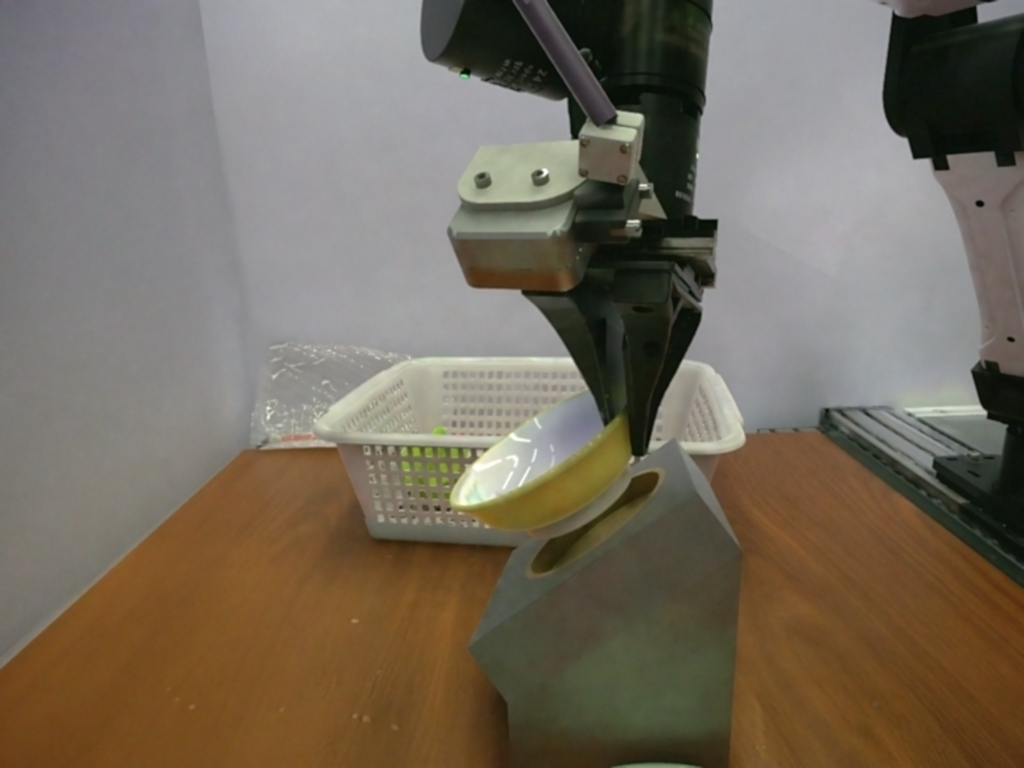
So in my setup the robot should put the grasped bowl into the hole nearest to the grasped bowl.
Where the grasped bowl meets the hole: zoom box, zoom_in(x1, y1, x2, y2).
zoom_in(510, 410, 730, 630)
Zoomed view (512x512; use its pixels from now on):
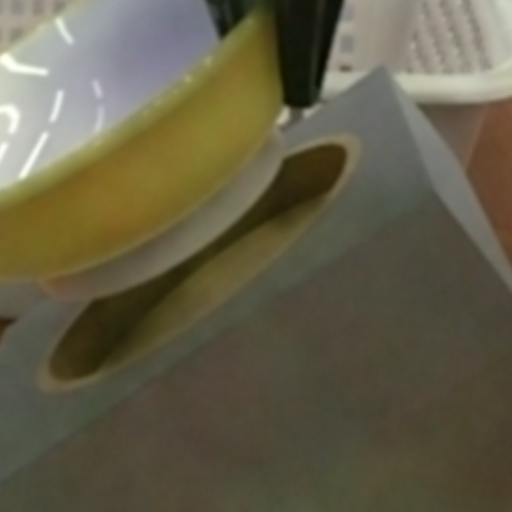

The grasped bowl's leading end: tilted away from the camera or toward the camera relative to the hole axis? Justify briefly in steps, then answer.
If it were straight, the grasped bowl would be seen about 79° from end-on
It's seen about 69° from end-on
Its rear end leans 79 - 69 = 10° toward the camera, so its leading end points away from the camera
So: Away

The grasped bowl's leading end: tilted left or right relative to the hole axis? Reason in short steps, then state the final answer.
Leading end at (162, 209)
30 mm back along its center line: (96, 109)
If it were straight, that would be at (86, 111)
The difference has a component of 8.6 px right
At about 4.16 px/mm, that's 8.6 / 4.16 = 2.1 mm
Its rear end leans asin(2.1 / 30) = 4° that way, so its leading end points left
So: Left
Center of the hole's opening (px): (195, 257)
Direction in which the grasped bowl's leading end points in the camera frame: [0.54, 0.83, 0.16]
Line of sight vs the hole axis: 77°
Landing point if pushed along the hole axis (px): (195, 253)
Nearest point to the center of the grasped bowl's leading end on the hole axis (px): (162, 214)
